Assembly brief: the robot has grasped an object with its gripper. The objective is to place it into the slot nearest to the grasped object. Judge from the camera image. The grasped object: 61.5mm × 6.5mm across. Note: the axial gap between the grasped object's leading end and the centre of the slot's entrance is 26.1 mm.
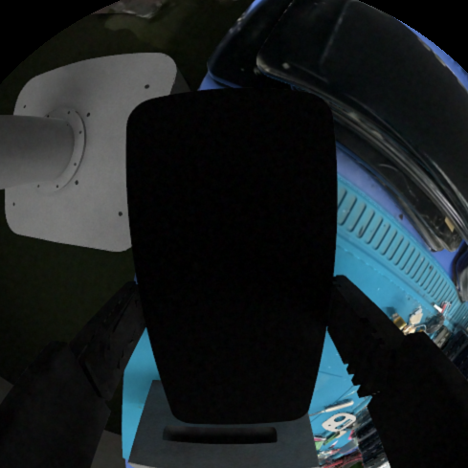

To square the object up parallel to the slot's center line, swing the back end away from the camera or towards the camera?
Towards

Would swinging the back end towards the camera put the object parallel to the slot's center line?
Yes

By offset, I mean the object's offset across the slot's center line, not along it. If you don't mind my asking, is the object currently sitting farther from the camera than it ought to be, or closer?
closer

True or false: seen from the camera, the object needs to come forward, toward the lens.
False

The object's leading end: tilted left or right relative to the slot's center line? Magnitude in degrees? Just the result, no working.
Left, 1 degree
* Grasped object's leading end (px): (240, 420)
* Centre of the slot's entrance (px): (218, 435)
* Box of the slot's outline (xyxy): [162, 425, 276, 444]
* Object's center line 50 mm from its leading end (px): (236, 328)
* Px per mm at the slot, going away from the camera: 1.5
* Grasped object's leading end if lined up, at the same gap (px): (212, 414)
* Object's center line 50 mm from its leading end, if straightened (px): (236, 342)
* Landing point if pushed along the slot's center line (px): (241, 441)
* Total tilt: 9 degrees
